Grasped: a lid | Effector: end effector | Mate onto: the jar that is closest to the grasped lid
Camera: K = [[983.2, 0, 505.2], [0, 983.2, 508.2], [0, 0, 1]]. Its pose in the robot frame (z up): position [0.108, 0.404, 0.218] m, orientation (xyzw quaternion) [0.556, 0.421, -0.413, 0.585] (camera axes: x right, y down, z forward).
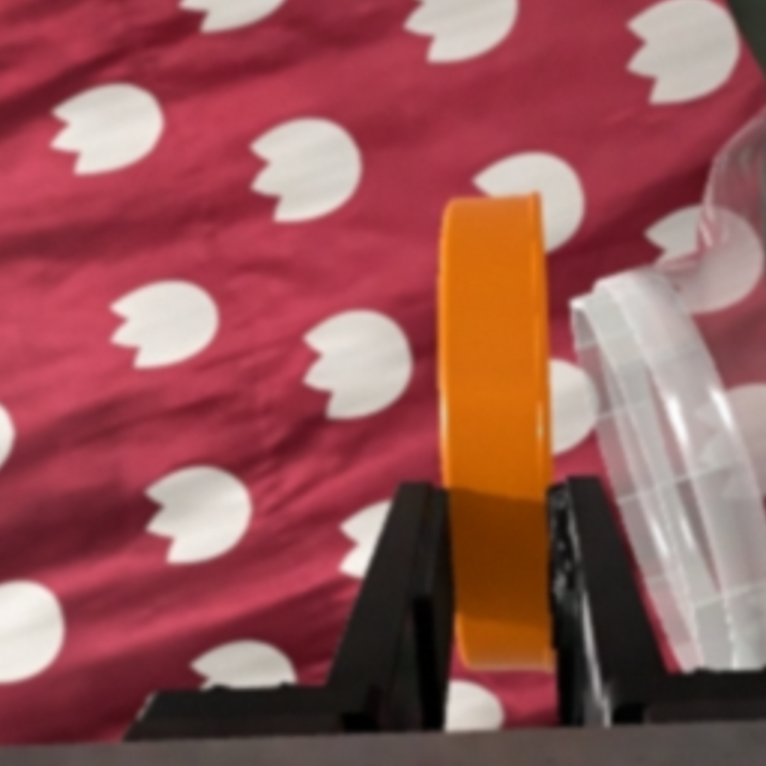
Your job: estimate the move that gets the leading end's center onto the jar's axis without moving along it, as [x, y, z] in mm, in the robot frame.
[21.2, -11.2, 0.0]
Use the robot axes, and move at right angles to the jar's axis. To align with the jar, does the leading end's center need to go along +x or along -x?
+x
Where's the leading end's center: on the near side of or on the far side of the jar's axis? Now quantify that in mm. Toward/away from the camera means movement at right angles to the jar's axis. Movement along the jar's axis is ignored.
Can't tell exactly from this view: somewhere between 21.0 mm to the near side and 9.0 mm to the far side. A closer look or another angle would help.
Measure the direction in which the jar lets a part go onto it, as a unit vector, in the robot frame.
[0.00, 0.00, -1.00]
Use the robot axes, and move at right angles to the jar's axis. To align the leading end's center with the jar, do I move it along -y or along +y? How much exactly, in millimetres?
Hard to tell from this view: probably between 19.0 mm -y and 8.0 mm +y. I'd look again from closer, or from another side.
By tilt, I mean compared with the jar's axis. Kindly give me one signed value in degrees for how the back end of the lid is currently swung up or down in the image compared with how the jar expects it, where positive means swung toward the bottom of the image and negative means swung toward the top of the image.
-16°
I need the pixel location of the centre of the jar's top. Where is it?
(632, 496)
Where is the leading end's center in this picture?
(545, 435)
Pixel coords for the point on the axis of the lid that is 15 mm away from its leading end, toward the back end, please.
(484, 437)
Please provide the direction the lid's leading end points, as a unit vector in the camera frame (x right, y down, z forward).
[1.00, -0.03, -0.02]
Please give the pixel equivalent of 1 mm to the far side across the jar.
0.4
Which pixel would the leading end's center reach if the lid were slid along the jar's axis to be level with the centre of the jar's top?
(612, 414)
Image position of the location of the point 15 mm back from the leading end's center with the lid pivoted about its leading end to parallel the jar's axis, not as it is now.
(487, 454)
